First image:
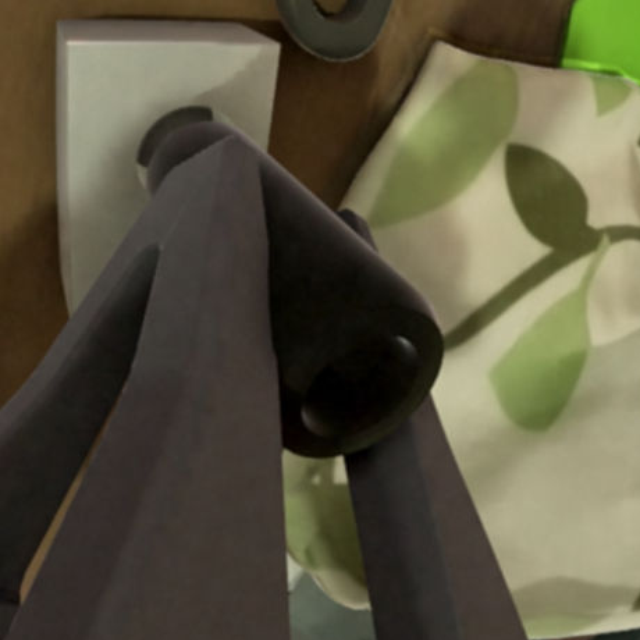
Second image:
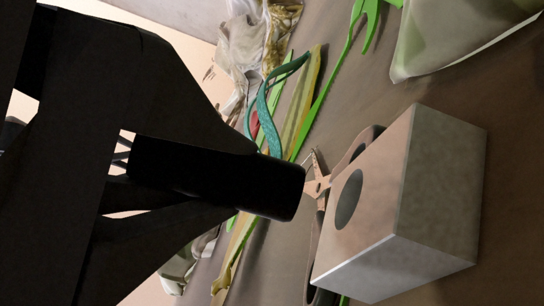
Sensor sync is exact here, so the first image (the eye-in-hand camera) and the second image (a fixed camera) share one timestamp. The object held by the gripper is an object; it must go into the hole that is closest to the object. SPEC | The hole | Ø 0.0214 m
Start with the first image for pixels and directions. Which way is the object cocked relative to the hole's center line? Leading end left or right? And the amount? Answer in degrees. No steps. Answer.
right, 2 degrees
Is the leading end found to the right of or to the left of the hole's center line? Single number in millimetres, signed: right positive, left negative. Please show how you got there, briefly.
Leading end at (201, 174), hole at (190, 157)
Gap along the axis ≈ 16.3 mm
Pushed straight in, it lands at (176, 139)
Its miss has a component of 13.9 px left
Scale that way ≈ 5.02 px/mm
Offset = 13.9 / 5.02 = 2.8 mm
Final answer: -2.8
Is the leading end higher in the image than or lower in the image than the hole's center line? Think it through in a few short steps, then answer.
Leading end at (201, 174), hole at (190, 157)
Gap along the axis ≈ 16.3 mm
Pushed straight in, it lands at (176, 139)
Its miss has a component of 20.1 px toward the top of the picture
Scale that way ≈ 4.76 px/mm
Offset = 20.1 / 4.76 = 4.2 mm
Final answer: higher
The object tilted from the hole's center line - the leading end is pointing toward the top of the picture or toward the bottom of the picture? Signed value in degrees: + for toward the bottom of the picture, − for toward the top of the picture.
4
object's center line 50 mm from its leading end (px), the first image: (341, 362)
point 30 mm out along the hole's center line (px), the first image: (246, 234)
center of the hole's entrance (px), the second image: (348, 199)
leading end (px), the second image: (296, 195)
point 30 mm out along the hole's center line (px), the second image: (263, 168)
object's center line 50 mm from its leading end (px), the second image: (148, 151)
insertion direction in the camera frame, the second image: [0.93, 0.34, 0.14]
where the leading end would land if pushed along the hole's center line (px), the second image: (341, 211)
